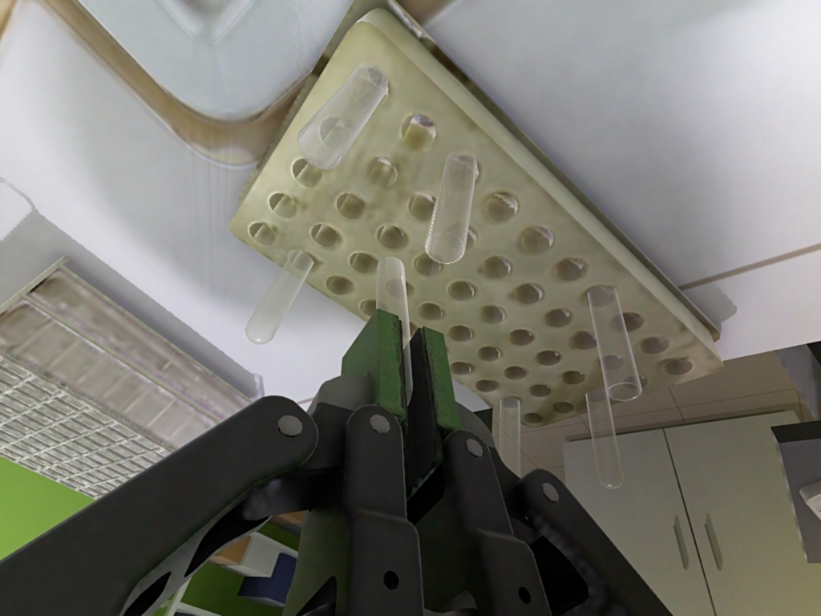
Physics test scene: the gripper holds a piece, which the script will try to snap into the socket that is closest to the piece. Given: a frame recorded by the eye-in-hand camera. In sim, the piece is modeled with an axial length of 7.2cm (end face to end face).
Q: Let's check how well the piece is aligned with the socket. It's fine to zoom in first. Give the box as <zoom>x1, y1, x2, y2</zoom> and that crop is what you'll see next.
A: <zoom>300, 190, 470, 360</zoom>
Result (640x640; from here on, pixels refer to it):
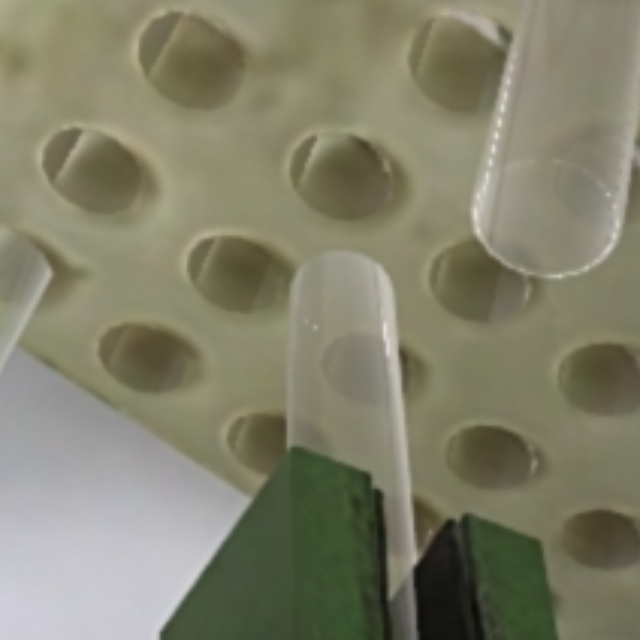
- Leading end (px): [341, 293]
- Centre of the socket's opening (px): [341, 177]
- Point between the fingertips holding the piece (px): [352, 590]
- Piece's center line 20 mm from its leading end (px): [344, 400]
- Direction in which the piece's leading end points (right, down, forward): [-0.06, -0.60, 0.80]
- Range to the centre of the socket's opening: 17.9 cm
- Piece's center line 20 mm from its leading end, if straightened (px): [299, 419]
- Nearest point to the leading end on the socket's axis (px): [310, 261]
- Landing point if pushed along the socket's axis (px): [369, 208]
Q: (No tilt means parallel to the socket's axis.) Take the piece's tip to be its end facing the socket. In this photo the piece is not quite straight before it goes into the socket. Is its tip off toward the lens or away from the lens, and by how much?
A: Away from the lens, 12°
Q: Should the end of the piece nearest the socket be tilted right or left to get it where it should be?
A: right
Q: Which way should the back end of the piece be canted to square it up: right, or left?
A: It should be canted left.
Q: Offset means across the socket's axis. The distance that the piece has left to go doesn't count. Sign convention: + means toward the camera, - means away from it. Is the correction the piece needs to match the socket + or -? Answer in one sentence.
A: The correction is +.
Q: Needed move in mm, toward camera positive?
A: 2.9 mm
